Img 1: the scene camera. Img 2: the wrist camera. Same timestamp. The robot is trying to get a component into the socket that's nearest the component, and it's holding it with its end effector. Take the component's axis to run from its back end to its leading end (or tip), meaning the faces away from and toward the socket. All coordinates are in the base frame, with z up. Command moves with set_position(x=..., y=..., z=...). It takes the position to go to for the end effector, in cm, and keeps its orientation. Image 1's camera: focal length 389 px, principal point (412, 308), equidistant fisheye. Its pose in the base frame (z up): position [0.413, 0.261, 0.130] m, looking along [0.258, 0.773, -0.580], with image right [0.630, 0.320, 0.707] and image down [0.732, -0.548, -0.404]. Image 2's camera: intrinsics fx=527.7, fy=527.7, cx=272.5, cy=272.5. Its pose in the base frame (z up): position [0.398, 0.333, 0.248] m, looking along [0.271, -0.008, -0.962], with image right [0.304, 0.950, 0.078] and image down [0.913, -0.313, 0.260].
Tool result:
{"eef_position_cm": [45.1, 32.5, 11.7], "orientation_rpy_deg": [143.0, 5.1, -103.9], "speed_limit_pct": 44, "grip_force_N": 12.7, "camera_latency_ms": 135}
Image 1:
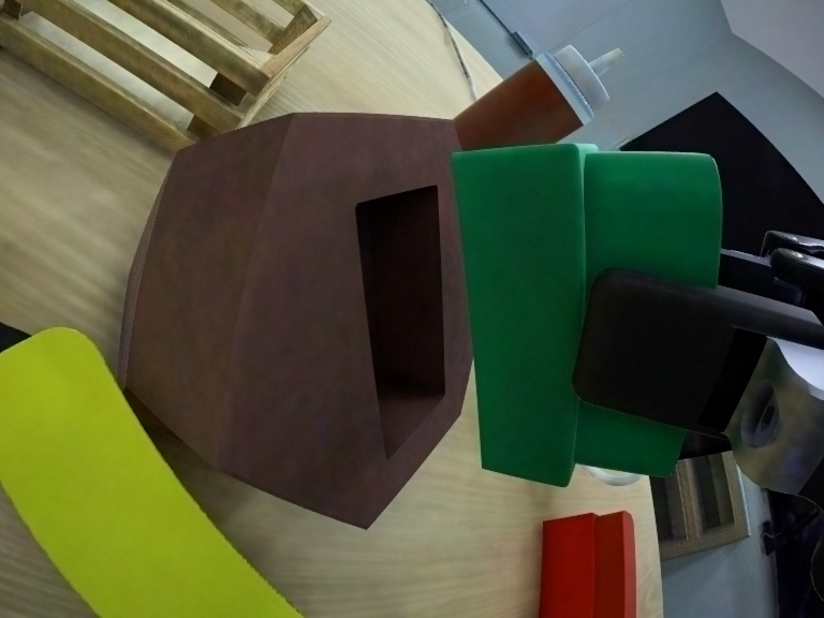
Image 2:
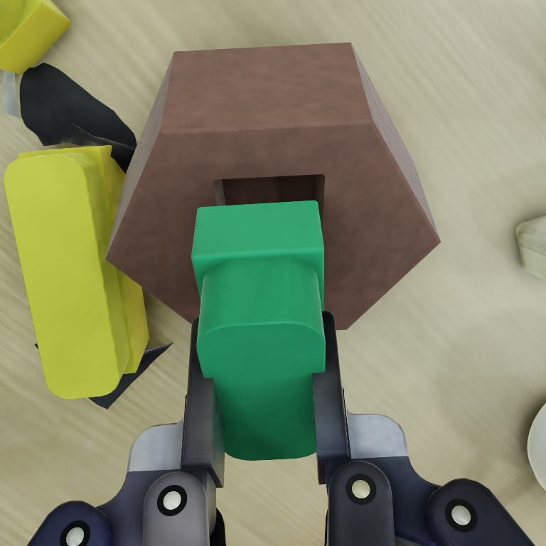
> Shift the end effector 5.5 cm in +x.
set_position(x=50.6, y=32.5, z=11.7)
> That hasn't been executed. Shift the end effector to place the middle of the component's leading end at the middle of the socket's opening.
set_position(x=44.7, y=33.1, z=9.2)
